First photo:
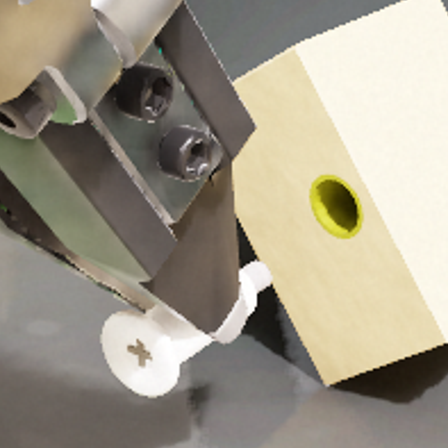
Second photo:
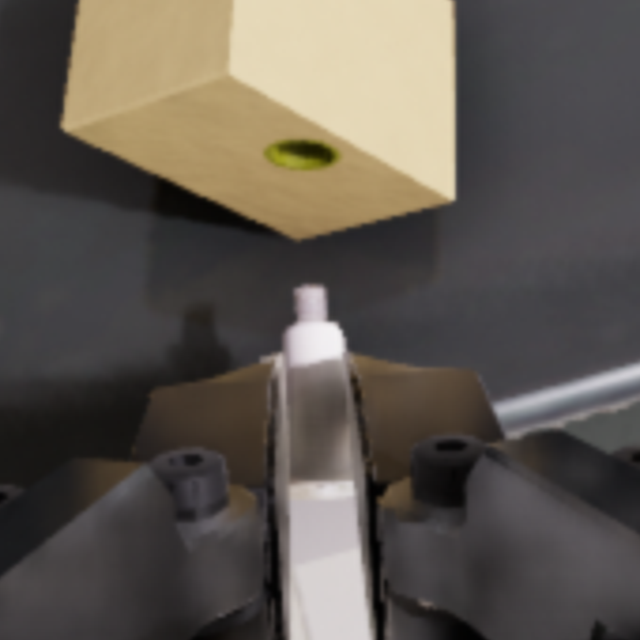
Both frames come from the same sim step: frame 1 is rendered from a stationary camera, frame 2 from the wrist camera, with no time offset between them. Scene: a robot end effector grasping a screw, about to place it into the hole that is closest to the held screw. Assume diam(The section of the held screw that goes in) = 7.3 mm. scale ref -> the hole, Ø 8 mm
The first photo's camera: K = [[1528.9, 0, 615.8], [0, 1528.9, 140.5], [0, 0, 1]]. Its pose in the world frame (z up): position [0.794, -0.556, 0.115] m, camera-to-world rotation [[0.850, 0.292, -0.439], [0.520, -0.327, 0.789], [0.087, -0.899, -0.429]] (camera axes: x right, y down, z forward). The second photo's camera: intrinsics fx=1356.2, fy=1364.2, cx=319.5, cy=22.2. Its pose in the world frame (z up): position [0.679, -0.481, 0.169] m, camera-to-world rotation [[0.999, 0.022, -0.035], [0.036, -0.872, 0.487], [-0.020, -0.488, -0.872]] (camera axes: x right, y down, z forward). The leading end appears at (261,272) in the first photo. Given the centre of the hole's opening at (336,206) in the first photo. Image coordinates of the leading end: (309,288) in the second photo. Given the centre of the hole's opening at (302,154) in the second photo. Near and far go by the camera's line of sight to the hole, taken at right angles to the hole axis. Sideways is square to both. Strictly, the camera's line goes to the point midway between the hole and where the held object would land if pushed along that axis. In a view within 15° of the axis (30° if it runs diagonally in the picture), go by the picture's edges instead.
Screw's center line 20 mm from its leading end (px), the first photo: (155,343)
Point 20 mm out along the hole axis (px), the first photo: (232,263)
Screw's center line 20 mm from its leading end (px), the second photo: (319,459)
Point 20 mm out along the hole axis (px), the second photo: (295,312)
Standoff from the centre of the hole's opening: 16 mm
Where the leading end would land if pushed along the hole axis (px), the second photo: (315,163)
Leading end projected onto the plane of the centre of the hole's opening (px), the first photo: (344,226)

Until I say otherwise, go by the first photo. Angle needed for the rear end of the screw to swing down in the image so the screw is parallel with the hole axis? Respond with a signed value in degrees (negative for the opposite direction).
-3

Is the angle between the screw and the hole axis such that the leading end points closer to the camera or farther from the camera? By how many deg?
Farther, 4°

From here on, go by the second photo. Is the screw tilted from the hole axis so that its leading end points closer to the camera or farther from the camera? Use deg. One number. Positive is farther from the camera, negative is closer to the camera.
0
